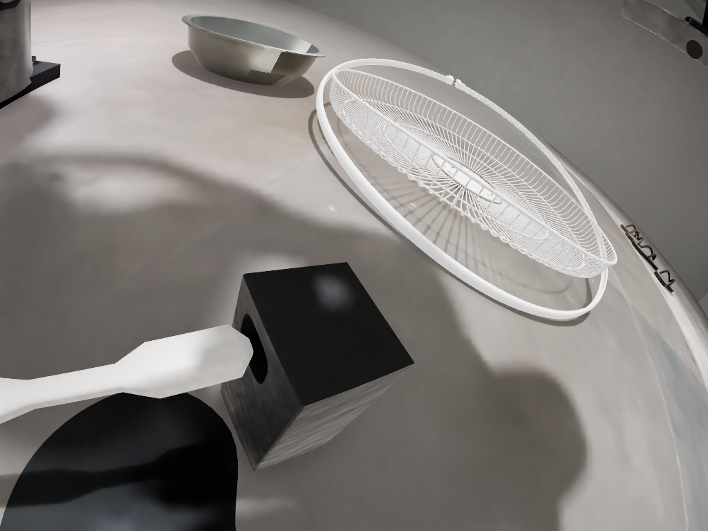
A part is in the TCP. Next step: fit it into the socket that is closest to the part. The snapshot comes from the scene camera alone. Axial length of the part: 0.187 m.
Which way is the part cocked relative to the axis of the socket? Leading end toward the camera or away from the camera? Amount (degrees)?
Toward, 4°

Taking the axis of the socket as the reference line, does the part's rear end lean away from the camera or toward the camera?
Away

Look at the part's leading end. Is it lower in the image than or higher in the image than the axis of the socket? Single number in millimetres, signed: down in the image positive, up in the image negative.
-0.7

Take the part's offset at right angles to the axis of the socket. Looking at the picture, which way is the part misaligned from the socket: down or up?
Up

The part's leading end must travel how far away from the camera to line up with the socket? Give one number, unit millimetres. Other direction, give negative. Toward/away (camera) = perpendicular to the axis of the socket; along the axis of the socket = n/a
5.6

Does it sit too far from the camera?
No.
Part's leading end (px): (250, 347)
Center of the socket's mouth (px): (252, 349)
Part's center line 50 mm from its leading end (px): (49, 391)
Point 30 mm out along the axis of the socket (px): (136, 372)
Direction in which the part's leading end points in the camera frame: [0.81, -0.15, 0.57]
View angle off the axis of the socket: 72°
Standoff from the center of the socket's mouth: 2.3 mm
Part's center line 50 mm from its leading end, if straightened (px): (42, 382)
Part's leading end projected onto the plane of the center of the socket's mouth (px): (259, 345)
